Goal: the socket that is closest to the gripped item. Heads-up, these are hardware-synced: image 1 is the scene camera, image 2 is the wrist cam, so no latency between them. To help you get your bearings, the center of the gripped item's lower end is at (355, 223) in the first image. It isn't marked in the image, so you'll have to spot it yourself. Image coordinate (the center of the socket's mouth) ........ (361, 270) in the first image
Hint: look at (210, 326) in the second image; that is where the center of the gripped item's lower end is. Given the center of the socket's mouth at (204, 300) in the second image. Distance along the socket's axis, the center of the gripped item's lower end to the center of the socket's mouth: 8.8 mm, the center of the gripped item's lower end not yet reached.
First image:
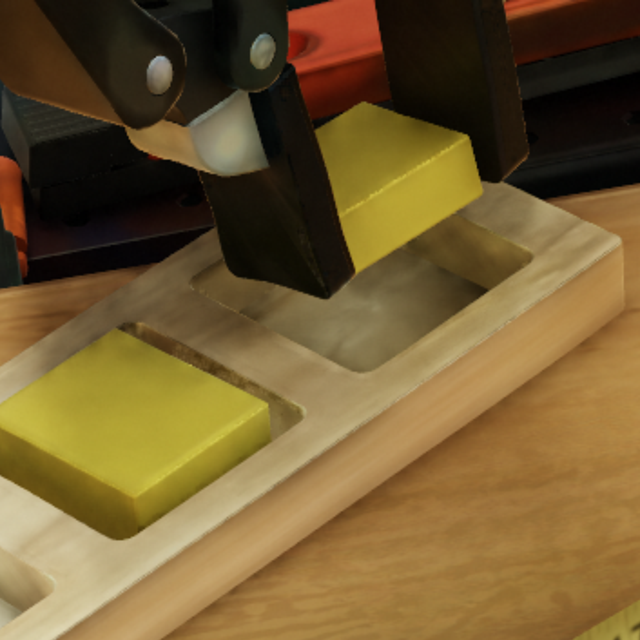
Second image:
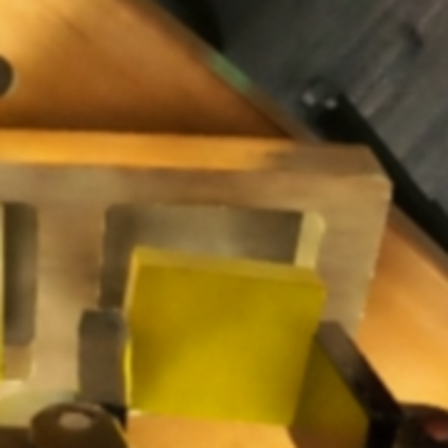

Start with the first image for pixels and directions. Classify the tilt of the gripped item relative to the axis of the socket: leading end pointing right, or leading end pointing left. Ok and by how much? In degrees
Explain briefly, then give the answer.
Leading end at (355, 223)
10 mm back along its center line: (339, 166)
If it were straight, that would be at (350, 168)
The difference has a component of 10.3 px left
At about 6.65 px/mm, that's 10.3 / 6.65 = 1.5 mm
Its rear end leans asin(1.5 / 10) = 9° that way, so its leading end points right
Final answer: Right, 9°
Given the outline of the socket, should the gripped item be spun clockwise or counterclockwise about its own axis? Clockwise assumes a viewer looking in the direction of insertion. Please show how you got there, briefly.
Across its leading end, its midline runs from (276, 272) to (432, 176)
Matched to the socket, that would run from (281, 274) to (426, 174)
So it's rolled about 5° clockwise
Final answer: Counterclockwise
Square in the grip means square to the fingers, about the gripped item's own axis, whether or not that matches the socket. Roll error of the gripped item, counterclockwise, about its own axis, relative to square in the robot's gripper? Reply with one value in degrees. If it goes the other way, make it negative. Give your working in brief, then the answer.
Across its leading end, its midline runs from (276, 272) to (432, 176)
Square in the fingers, that would run from (281, 274) to (427, 174)
So it's rolled about 4° clockwise
Final answer: -4
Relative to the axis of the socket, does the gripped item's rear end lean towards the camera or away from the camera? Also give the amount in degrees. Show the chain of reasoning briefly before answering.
If it were straight, the gripped item would be seen about 56° from end-on
It's seen about 64° from end-on
Its rear end leans 64 - 56 = 8° away from the camera, so its leading end points towards the camera
Final answer: Away, 8°
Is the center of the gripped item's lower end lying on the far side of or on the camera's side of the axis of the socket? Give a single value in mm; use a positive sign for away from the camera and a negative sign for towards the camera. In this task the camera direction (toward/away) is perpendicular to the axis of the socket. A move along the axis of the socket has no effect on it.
-0.1
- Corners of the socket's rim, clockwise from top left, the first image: (183, 285), (359, 171), (541, 255), (364, 376)
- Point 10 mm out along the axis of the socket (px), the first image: (357, 216)
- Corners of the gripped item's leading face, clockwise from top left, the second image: (130, 244), (312, 266), (282, 401), (109, 383)
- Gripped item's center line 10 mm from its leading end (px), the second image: (219, 349)
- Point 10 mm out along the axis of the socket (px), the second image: (213, 331)
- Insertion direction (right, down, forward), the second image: [0.02, -0.52, 0.85]
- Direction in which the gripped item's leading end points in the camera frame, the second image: [0.04, -0.34, 0.94]
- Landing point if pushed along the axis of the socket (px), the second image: (203, 299)
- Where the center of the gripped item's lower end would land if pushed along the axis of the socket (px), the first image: (359, 271)
